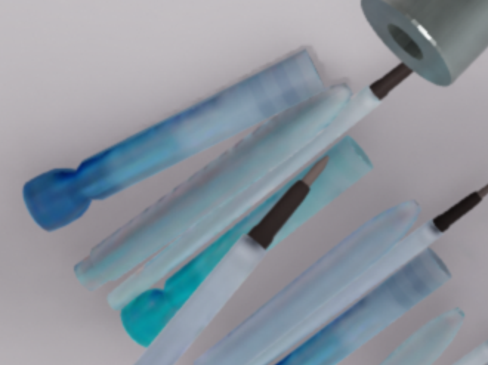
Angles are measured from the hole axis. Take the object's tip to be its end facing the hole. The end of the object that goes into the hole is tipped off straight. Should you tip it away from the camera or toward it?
toward
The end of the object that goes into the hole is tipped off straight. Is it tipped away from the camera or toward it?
away
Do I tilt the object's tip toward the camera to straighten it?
Yes.
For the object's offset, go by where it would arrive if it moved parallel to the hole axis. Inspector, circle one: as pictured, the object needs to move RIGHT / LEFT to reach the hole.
Left
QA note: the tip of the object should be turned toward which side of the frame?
Right
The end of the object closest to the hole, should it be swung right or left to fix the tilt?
It should be swung right.
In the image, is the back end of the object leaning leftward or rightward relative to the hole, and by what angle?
Rightward, 4.3°
